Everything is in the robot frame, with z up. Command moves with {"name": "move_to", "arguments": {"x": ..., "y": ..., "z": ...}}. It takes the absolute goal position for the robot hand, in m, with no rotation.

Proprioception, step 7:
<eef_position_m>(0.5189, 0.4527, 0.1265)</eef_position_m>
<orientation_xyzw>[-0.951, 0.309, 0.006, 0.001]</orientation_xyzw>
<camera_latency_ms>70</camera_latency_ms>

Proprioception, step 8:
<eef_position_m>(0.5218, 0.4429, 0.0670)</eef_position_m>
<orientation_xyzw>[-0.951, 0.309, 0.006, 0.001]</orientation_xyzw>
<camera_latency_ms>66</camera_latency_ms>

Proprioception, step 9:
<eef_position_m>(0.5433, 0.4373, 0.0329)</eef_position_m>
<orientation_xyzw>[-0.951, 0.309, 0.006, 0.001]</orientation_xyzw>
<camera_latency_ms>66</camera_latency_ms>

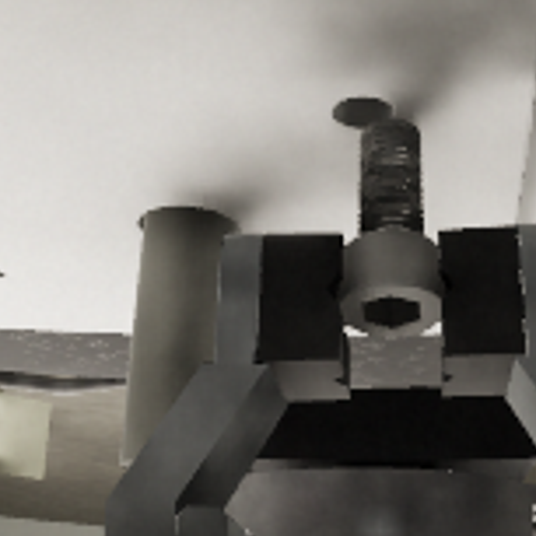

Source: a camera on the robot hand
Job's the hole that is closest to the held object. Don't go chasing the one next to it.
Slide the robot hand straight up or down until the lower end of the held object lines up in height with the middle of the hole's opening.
{"name": "move_to", "arguments": {"x": 0.5433, "y": 0.4373, "z": 0.0305}}
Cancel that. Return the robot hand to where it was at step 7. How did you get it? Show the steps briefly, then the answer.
Now at (0.5433, 0.4373, 0.0329)
Move by (-0.0244, 0.0154, 0.0936)
x: 0.5433 - 0.0244 = 0.5189
y: 0.4373 + 0.0154 = 0.4527
z: 0.0329 + 0.0936 = 0.1265
Answer: {"name": "move_to", "arguments": {"x": 0.5189, "y": 0.4527, "z": 0.1265}}
